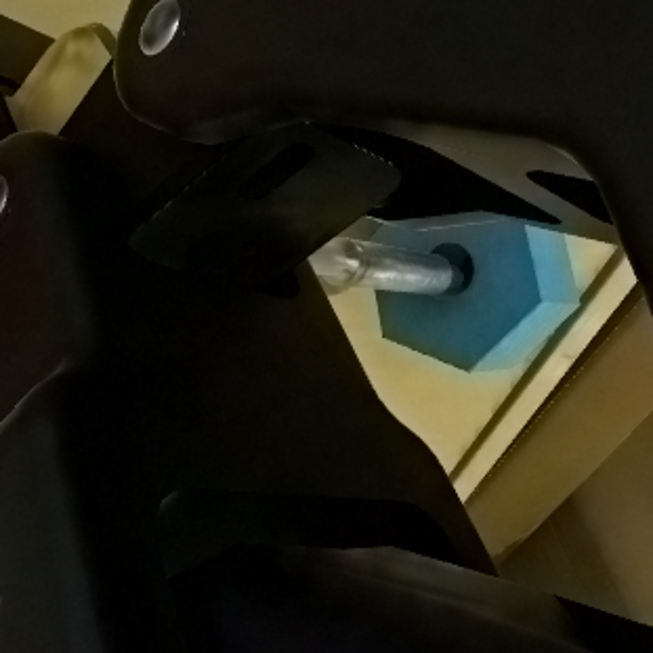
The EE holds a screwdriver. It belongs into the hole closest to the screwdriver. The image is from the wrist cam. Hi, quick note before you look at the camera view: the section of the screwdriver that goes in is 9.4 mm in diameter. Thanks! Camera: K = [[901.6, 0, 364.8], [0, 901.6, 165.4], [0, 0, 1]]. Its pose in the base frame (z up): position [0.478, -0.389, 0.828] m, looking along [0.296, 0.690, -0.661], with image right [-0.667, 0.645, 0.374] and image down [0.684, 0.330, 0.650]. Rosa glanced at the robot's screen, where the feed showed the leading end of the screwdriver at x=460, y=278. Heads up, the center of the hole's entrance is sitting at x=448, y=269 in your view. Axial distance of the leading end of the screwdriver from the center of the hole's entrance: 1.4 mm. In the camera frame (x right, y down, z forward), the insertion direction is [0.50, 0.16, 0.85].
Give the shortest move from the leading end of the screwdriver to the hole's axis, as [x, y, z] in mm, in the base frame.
[1.5, -1.2, -4.0]
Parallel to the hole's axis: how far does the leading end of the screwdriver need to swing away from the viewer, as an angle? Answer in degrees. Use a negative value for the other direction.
-1
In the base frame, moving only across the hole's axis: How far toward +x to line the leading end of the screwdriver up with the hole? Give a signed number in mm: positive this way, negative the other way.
1.5
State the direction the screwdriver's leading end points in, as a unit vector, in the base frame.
[0.04, 0.96, -0.28]
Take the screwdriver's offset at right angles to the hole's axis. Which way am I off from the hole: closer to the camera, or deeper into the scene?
Closer to the camera.
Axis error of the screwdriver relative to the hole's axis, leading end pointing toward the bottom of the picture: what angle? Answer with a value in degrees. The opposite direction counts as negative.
0
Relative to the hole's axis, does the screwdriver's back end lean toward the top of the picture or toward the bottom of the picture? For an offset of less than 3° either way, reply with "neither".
neither
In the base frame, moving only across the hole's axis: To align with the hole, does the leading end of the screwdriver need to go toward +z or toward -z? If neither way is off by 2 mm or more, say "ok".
-z
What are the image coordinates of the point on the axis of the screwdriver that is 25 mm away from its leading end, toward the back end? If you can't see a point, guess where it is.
x=416, y=272
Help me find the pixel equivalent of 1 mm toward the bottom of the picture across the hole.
3.9
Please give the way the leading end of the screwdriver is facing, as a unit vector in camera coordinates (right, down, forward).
[0.49, 0.16, 0.86]
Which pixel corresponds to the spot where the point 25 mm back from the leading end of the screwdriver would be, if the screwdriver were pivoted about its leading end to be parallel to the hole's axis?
x=415, y=272
